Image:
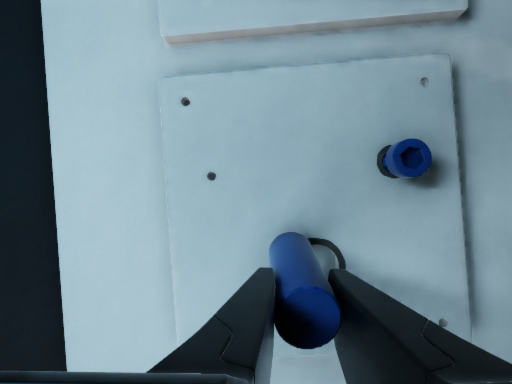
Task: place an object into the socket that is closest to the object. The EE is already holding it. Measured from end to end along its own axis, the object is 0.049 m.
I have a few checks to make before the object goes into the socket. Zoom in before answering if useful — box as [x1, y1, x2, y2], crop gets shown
[230, 180, 380, 330]
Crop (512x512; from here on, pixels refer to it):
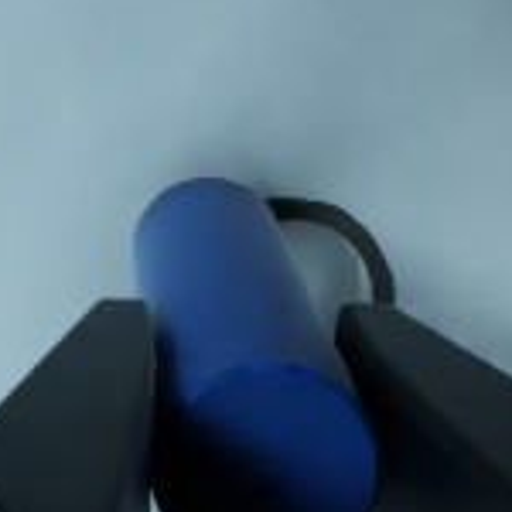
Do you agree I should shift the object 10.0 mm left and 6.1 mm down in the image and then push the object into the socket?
Not yet. That move goes the wrong way. Tilt the object's rear end 9° up in the image, pivoting on its leading end. Shift the object 10.0 mm right and 6.1 mm down in the image. Then push it straight in.
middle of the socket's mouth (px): (295, 297)
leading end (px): (207, 248)
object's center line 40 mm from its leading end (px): (252, 414)
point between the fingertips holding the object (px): (220, 360)
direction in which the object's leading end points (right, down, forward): [0.01, -0.15, 0.99]
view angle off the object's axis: 19°
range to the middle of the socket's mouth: 14.5 cm
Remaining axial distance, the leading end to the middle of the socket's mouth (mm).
Unclear when looking along the axis: roughly 0 to 11 mm. A look from the side would help.
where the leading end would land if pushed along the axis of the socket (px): (204, 241)
